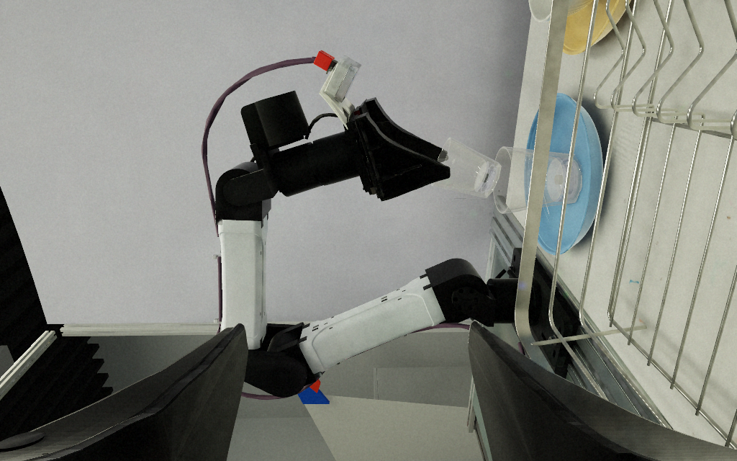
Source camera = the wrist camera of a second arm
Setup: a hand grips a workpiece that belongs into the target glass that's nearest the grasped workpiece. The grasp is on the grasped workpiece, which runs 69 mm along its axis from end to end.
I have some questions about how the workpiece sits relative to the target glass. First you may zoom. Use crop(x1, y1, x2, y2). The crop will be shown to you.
crop(430, 130, 540, 240)
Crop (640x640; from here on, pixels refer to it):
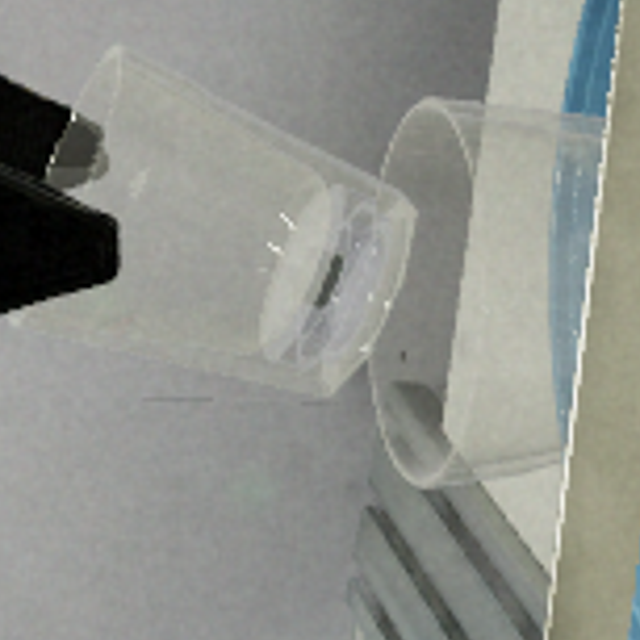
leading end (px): (367, 295)
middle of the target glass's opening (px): (421, 294)
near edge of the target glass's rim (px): (481, 293)
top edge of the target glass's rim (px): (424, 107)
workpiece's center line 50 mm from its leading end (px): (146, 215)
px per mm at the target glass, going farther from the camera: 1.4
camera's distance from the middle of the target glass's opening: 60.5 cm
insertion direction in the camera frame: [1.00, -0.01, 0.02]
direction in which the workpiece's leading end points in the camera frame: [0.94, 0.33, 0.05]
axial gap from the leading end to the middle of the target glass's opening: 11 mm
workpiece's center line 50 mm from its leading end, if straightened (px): (131, 298)
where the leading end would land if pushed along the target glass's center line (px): (420, 294)

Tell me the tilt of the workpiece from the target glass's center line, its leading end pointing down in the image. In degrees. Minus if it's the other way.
20

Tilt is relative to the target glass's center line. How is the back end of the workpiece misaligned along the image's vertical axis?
Tilted up

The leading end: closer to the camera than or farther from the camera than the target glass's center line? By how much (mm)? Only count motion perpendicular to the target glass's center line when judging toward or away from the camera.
Can't tell exactly from this view: somewhere between 10 mm closer and 3 mm farther. I'd look again from closer, or from another side.
